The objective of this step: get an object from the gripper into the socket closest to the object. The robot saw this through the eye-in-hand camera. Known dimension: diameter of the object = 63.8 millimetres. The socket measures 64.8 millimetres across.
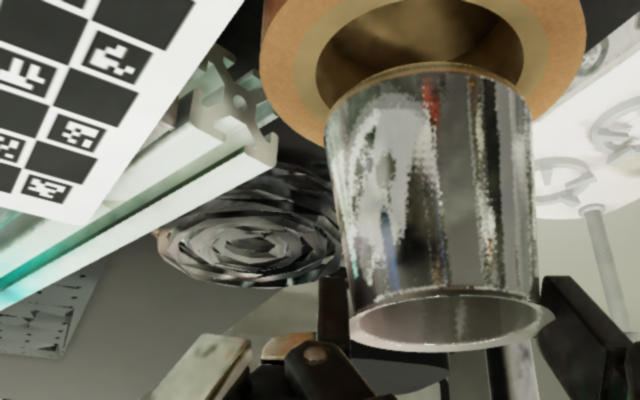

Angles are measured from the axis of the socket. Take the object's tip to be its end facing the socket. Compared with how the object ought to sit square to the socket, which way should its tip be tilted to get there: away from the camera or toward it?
Away from the camera

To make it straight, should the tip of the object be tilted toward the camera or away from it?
The tip should be tilted 1.9° away from the camera.

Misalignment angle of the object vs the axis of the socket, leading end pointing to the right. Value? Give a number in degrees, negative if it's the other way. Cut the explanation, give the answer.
0.4

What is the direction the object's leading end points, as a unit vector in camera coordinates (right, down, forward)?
[0.01, -0.89, 0.46]

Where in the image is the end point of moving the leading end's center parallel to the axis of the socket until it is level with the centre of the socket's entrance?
(420, 91)

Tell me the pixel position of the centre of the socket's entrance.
(417, 77)

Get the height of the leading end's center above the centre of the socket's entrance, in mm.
11.0

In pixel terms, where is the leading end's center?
(423, 118)

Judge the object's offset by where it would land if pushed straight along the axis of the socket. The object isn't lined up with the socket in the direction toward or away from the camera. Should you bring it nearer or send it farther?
Nearer
